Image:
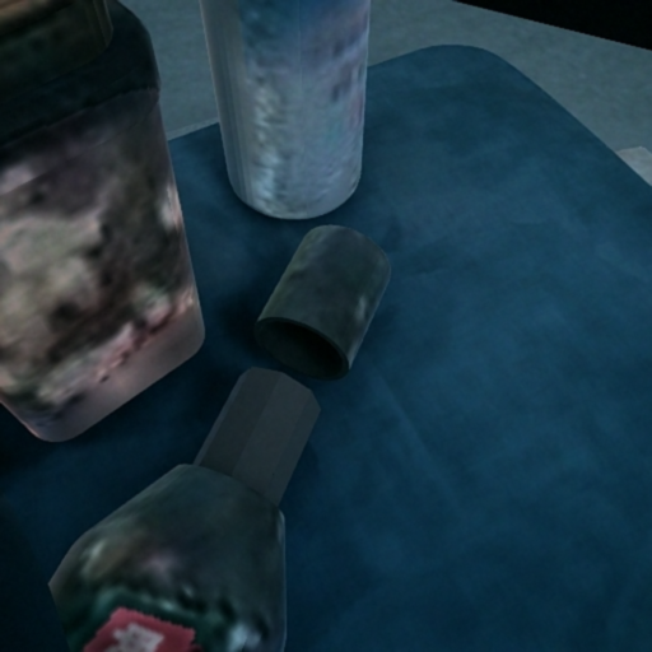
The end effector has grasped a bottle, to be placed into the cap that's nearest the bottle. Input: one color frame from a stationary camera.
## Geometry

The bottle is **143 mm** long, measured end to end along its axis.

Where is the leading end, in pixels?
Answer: (280, 392)
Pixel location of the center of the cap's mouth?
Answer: (300, 350)
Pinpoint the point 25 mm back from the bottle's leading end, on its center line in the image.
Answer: (236, 479)
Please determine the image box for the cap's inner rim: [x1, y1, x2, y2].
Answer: [259, 321, 342, 376]
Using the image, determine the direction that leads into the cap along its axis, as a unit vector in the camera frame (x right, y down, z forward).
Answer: [0.38, -0.78, 0.50]
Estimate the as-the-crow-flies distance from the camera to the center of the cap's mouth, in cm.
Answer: 17.2 cm
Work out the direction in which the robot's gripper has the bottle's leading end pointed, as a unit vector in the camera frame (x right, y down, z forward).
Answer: [0.37, -0.77, 0.52]
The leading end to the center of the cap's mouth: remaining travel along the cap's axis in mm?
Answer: 12.5 mm
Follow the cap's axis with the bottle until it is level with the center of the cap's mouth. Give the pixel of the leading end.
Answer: (300, 353)
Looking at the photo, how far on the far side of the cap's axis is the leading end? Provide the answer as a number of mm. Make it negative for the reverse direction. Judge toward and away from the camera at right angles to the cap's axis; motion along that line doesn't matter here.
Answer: 1.6
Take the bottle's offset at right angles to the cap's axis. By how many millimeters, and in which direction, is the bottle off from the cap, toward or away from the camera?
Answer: 1.6 mm away from the camera
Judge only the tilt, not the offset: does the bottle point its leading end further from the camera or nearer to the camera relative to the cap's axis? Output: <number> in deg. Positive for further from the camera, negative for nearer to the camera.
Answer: 1
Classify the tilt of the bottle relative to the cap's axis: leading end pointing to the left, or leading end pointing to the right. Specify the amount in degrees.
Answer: 0°
